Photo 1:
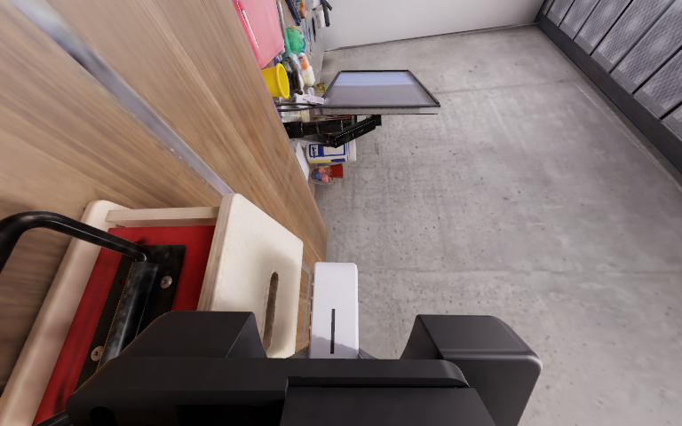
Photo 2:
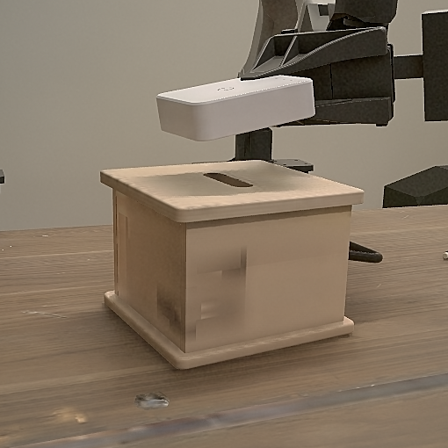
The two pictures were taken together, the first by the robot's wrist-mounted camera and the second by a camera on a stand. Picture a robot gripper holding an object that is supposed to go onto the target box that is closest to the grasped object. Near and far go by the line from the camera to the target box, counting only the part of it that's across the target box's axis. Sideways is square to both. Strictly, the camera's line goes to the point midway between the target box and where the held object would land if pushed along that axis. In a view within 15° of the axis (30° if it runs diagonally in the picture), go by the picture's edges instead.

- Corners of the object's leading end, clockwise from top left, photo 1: (312, 259), (320, 274), (316, 361), (302, 418)
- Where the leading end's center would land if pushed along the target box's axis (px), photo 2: (236, 177)
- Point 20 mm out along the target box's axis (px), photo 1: (294, 309)
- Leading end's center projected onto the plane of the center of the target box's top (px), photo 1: (264, 318)
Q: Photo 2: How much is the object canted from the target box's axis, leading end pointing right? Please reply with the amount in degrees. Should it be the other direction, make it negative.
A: +8
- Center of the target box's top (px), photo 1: (271, 308)
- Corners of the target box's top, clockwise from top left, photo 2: (97, 169), (260, 159), (368, 190), (178, 209)
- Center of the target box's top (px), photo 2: (226, 179)
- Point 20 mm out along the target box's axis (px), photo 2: (227, 153)
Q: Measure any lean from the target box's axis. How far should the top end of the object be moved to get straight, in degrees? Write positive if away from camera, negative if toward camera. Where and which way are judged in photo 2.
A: +5°
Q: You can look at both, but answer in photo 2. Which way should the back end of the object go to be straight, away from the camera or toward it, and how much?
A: Away from the camera, 5 degrees.
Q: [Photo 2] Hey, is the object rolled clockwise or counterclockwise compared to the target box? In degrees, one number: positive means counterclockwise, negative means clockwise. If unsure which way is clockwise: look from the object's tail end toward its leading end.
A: -1
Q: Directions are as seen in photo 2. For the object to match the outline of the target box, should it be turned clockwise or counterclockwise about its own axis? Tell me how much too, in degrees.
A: 1° counterclockwise
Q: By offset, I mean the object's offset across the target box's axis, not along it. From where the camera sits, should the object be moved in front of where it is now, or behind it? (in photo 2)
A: in front
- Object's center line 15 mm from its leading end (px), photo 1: (334, 321)
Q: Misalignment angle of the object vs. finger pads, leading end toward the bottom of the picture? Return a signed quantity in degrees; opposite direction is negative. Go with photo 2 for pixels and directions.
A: +90
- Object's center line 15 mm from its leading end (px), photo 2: (235, 103)
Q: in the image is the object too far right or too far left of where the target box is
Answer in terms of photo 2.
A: too far right
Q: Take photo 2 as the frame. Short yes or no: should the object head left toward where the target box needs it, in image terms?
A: Yes
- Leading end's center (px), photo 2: (237, 123)
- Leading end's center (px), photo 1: (314, 320)
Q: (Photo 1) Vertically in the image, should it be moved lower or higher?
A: Higher
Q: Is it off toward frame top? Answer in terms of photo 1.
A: No
